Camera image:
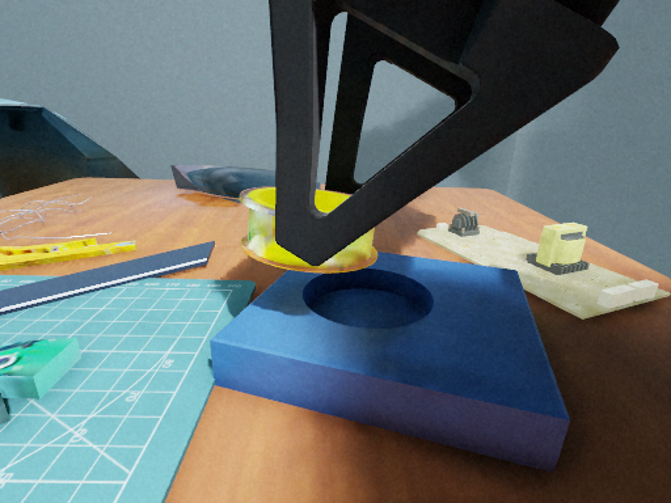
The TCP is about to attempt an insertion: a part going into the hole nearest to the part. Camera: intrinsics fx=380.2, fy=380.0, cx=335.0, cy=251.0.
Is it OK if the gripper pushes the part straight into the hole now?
No. Tilt the part's upper end 4.8° to the left, pivoting on its leading end. Shift the part 22 mm to the right and 6 mm away from the viewer. Then slide it straight in.
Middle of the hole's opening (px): (367, 293)
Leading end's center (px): (310, 246)
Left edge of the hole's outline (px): (302, 291)
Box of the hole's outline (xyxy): [302, 268, 433, 328]
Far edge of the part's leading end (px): (315, 228)
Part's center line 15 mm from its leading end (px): (314, 205)
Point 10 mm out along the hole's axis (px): (369, 270)
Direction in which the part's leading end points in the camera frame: [-0.11, 0.94, 0.32]
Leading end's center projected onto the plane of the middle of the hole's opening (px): (310, 299)
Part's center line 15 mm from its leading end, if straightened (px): (310, 205)
